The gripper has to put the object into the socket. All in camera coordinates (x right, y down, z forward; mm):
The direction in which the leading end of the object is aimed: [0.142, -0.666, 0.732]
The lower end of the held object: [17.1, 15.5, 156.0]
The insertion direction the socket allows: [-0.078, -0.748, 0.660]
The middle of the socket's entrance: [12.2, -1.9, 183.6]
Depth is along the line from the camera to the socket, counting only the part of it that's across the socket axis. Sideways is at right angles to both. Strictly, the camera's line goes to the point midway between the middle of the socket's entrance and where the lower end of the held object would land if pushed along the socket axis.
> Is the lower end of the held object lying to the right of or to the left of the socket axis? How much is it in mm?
4.0 mm right
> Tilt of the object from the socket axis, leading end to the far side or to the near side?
far side
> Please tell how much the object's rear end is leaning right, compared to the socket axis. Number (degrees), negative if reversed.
-11
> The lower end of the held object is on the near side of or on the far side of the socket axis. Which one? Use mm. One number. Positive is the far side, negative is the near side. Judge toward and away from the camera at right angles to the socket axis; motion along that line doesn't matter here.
-8.6
